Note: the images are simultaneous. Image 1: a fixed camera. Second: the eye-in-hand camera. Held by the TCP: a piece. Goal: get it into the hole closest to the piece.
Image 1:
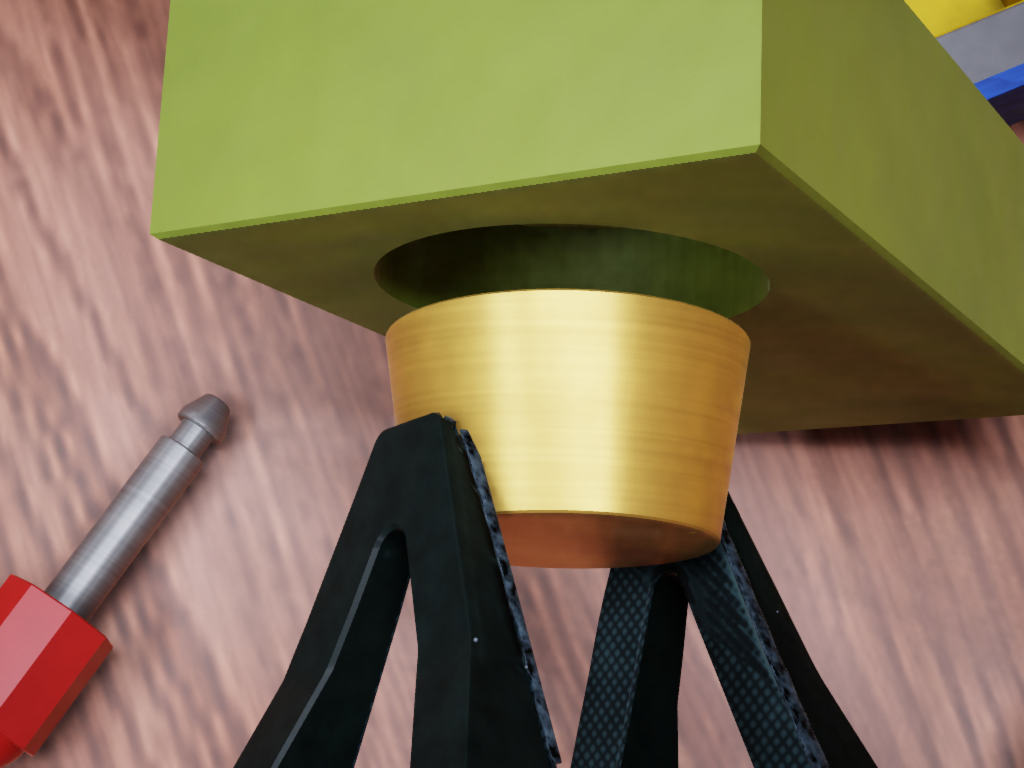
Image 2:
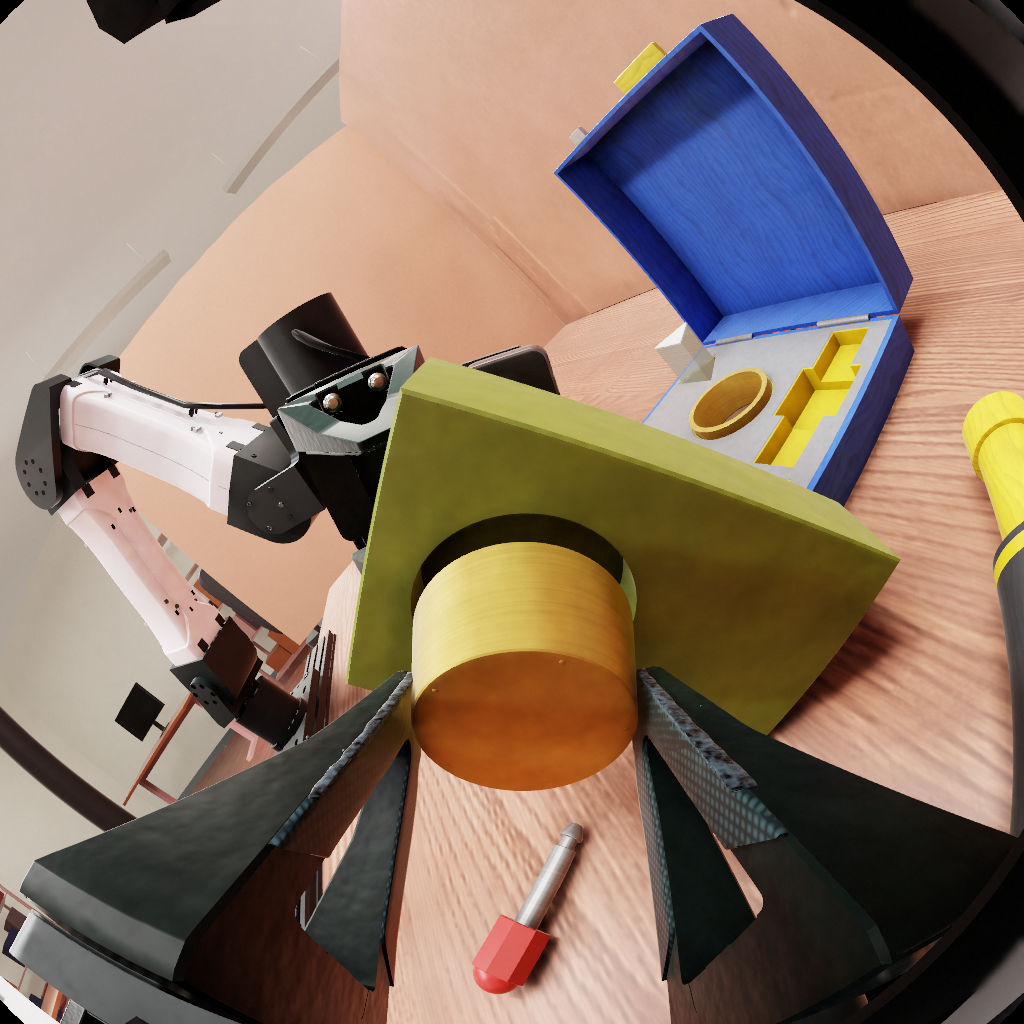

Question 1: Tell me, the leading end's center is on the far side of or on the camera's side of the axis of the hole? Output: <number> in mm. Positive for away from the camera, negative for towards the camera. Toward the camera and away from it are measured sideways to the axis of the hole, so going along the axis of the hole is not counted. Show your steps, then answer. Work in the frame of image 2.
Image 2: leading end at (523, 637), hole at (524, 614)
Image 1: leading end at (567, 343), hole at (571, 284)
Let g be the gap along the axis, d the offset away from image 2's camera, and s the offset to the right in image 2
s ≈ -0.4 mm
In image 2 it looks 5.3 mm out along the axis: 0.63 g + 0.77 d = 5.3
In image 1 it looks 8.2 mm out along the axis: 0.96 g + 0.21 d + 0.18 s = 8.2
Solving: g = 8.7 mm, d = -0.2 mm
Answer: -0.2
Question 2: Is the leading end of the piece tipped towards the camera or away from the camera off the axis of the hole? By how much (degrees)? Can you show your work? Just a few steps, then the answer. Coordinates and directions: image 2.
If it were straight, the piece would be seen about 42° from end-on
It's seen about 40° from end-on
Its tail end leans 42 - 40 = 2° towards the camera, so its leading end points away from the camera
Answer: Away, 2 degrees
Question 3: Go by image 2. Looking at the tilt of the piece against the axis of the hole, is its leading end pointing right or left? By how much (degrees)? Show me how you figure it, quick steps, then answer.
Leading end at (523, 637)
20 mm back along its center line: (524, 701)
If it were straight, that would be at (525, 704)
The difference has a component of 1.1 px left
At about 5.08 px/mm, that's 1.1 / 5.08 = 0.2 mm
Its tail end leans asin(0.2 / 20) = 1° that way, so its leading end points right
Answer: Right, 1 degree
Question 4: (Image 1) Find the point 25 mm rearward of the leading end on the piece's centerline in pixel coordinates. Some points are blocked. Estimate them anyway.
(564, 519)
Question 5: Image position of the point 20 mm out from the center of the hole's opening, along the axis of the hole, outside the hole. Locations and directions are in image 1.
(565, 423)
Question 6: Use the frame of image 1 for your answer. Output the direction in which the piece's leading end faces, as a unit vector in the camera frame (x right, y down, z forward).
[0.02, -0.97, 0.26]
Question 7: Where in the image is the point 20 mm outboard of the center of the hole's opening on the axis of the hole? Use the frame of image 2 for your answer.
(526, 673)
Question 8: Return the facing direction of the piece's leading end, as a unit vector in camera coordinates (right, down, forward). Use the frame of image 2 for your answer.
[0.01, -0.42, 0.91]
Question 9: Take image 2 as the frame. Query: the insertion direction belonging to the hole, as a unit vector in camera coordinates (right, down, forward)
[-0.01, -0.46, 0.89]
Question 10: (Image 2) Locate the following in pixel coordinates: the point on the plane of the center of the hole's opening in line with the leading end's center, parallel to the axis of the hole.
(522, 614)
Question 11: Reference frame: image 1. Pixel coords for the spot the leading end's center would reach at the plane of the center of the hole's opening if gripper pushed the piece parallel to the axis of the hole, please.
(569, 283)
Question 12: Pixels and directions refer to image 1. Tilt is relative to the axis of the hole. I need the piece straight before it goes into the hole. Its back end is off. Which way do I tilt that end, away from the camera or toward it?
Away from the camera.
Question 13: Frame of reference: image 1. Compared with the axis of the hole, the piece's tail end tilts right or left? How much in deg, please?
Right, 1 degree
